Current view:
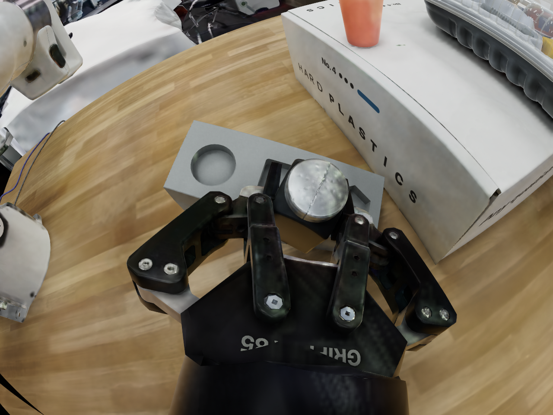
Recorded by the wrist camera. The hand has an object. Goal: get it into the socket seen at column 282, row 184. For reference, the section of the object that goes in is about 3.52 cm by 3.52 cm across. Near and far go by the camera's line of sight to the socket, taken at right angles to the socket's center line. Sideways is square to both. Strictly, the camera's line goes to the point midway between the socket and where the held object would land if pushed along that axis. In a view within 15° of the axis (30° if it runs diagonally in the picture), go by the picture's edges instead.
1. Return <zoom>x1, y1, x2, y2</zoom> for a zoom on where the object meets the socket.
<zoom>140, 110, 380, 350</zoom>
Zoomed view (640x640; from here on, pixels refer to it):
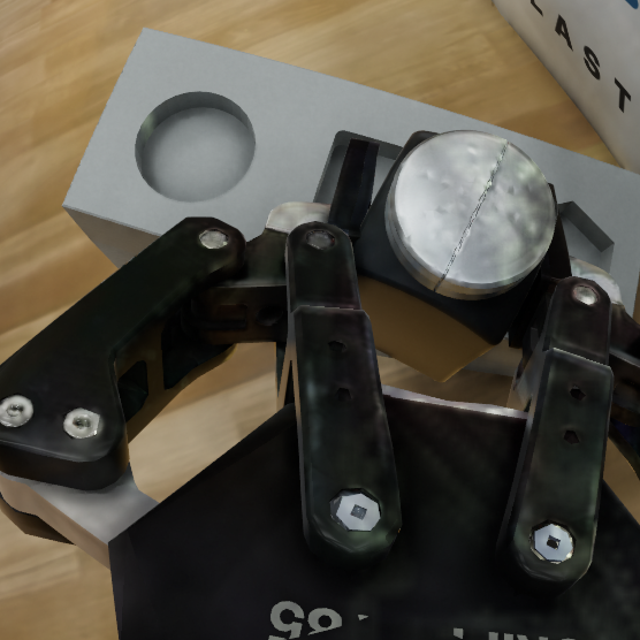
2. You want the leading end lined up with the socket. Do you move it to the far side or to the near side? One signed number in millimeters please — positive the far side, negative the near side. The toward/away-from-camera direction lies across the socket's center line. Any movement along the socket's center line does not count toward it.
24.9
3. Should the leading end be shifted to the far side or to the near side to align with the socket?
Far side
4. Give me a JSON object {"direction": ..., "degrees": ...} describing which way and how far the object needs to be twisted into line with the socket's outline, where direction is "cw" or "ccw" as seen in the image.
{"direction": "ccw", "degrees": 11}
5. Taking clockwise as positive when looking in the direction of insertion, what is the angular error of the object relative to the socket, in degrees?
11°
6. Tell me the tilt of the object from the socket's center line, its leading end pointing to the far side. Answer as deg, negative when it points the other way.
-1
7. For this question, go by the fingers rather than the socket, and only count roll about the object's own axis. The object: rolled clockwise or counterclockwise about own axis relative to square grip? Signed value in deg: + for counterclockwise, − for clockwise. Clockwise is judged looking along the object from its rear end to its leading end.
-16
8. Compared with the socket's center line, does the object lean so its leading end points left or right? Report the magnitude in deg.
1 degree right
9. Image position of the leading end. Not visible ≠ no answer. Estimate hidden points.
(412, 297)
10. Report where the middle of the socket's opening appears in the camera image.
(379, 198)
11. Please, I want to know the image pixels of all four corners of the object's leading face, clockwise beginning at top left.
(382, 212), (497, 271), (444, 385), (323, 324)
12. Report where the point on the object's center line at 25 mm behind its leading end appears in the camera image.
(429, 271)
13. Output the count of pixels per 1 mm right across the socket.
3.5
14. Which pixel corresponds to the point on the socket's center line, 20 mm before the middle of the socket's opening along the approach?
(388, 171)
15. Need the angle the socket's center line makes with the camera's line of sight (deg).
22
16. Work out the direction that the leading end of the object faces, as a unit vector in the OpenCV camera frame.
[-0.09, 0.29, 0.95]
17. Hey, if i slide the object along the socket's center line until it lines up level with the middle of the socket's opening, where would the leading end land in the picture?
(407, 304)
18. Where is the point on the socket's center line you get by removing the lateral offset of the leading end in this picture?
(383, 187)
